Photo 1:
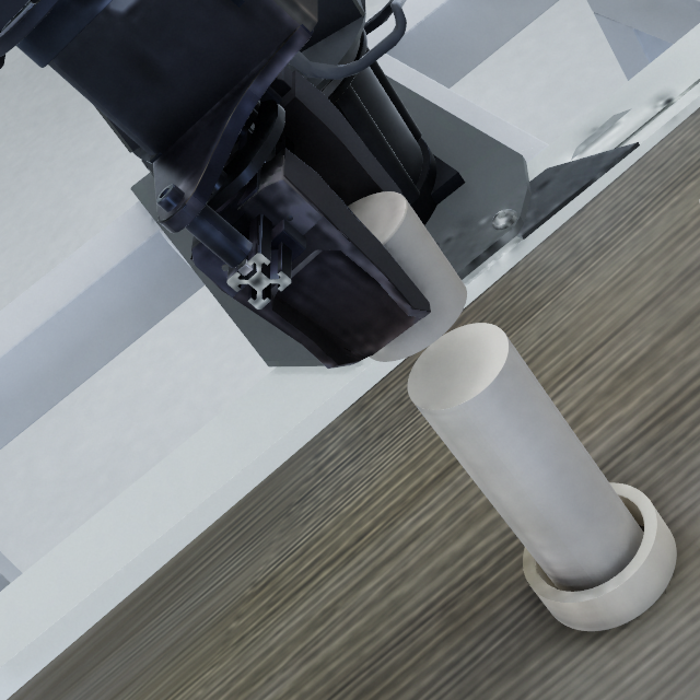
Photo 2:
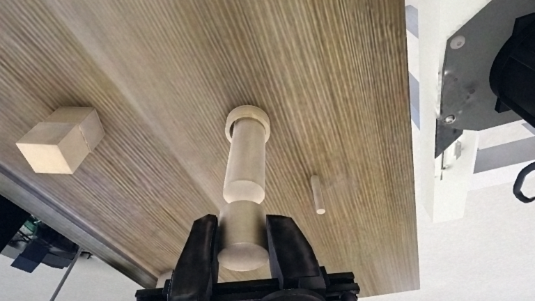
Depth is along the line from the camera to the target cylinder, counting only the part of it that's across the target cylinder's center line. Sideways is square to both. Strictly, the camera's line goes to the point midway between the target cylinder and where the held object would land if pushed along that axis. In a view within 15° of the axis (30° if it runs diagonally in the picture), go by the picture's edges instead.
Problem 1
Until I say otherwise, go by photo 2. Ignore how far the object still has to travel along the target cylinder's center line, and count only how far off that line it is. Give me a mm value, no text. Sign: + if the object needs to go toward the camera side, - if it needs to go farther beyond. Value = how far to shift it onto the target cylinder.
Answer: -1.8
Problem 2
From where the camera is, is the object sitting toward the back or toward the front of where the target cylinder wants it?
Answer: front
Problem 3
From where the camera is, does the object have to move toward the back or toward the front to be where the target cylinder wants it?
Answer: back
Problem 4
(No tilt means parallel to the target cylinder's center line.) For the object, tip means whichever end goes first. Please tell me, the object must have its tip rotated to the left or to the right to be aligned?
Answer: To the right.
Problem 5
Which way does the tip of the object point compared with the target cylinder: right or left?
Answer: Left
